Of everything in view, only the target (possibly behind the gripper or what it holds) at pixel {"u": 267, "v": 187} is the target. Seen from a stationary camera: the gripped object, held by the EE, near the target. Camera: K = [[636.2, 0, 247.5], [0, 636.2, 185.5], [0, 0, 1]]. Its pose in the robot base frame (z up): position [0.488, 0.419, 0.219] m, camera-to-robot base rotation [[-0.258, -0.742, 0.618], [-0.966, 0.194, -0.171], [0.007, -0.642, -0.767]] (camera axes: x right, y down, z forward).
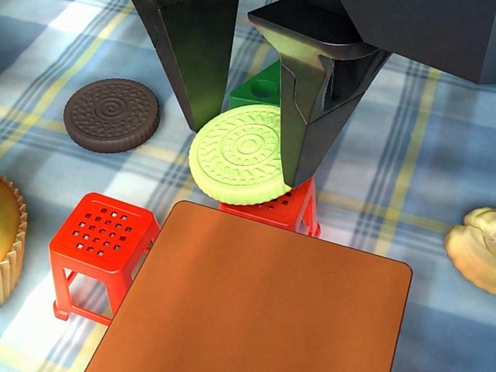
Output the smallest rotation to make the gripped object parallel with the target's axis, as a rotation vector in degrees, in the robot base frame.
[9, -5, 0]
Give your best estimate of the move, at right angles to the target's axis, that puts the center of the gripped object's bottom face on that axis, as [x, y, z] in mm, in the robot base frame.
[-8.2, -3.7, 0.0]
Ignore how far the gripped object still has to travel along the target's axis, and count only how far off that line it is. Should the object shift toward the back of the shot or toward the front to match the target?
Toward the front
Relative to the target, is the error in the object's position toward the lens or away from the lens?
Away from the lens
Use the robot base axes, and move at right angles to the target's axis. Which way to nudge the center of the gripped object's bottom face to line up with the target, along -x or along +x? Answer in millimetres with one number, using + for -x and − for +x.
8
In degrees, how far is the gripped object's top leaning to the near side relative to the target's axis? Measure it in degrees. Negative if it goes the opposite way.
-2
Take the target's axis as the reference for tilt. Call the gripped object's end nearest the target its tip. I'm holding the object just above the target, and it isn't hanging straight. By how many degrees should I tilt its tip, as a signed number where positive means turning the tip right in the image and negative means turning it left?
-10°
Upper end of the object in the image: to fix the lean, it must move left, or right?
right
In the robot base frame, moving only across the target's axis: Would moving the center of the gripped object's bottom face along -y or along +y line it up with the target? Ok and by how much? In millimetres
-y, 4 mm
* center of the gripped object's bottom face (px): [252, 159]
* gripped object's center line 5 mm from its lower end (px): [250, 149]
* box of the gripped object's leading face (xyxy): [192, 118, 313, 206]
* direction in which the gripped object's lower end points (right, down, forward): [0.16, 0.67, 0.72]
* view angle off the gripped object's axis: 46°
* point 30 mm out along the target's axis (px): [270, 128]
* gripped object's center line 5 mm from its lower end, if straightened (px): [252, 150]
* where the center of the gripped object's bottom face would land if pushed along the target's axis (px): [252, 173]
